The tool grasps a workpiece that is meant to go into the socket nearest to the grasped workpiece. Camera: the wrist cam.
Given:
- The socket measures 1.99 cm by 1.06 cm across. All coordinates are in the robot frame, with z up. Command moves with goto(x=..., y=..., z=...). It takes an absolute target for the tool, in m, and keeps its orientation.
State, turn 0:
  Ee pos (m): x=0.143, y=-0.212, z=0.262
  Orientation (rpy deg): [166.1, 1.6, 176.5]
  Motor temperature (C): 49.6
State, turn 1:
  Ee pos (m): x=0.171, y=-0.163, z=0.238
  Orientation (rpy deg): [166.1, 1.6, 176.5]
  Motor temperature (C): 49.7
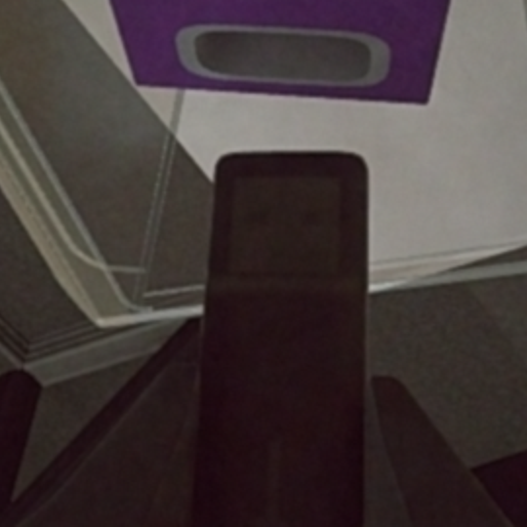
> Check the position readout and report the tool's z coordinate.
0.238 m
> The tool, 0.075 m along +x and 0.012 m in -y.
goto(x=0.246, y=-0.175, z=0.238)
